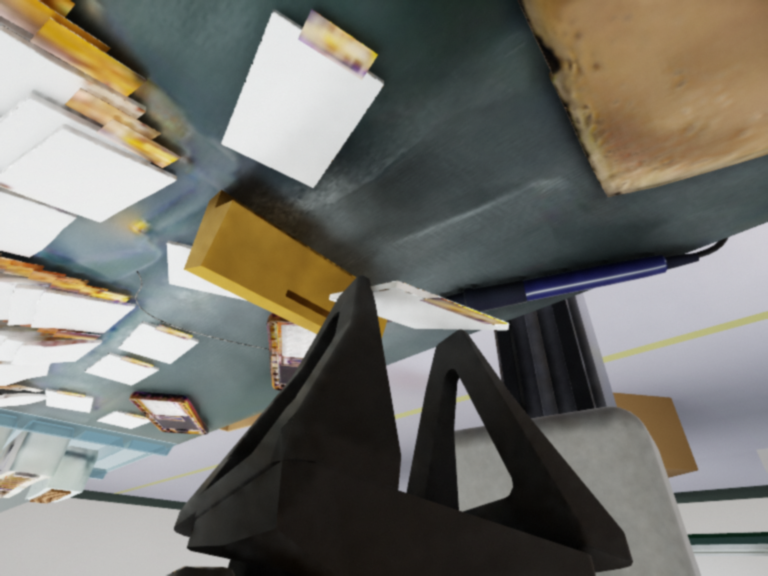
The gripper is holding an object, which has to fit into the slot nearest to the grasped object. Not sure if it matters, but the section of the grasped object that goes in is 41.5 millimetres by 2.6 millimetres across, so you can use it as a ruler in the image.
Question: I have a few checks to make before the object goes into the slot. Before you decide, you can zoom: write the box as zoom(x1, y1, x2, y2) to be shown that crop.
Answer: zoom(190, 120, 580, 510)
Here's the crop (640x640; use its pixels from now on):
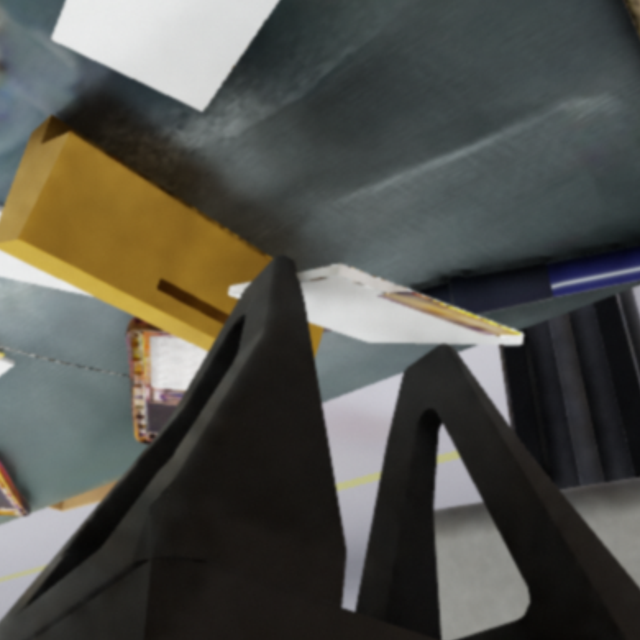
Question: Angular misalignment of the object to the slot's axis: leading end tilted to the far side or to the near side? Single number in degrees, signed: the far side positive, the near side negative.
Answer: +18
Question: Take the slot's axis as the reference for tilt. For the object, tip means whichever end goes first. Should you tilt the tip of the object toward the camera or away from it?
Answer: toward
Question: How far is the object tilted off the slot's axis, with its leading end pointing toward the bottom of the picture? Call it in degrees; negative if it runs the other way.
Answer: +1
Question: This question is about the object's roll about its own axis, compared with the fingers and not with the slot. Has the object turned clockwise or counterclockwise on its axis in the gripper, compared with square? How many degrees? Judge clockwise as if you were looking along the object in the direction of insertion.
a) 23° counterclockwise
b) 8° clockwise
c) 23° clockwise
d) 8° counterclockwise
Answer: d
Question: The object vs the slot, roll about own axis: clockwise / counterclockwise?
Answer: counterclockwise
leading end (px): [301, 315]
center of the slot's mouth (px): [216, 314]
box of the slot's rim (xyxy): [156, 277, 268, 346]
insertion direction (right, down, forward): [-0.69, 0.04, 0.72]
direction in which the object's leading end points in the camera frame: [-0.44, 0.06, 0.89]
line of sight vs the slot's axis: 35°
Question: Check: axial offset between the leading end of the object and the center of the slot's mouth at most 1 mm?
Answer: no
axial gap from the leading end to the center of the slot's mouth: 37 mm
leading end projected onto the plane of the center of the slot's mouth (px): [216, 315]
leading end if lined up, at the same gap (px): [301, 314]
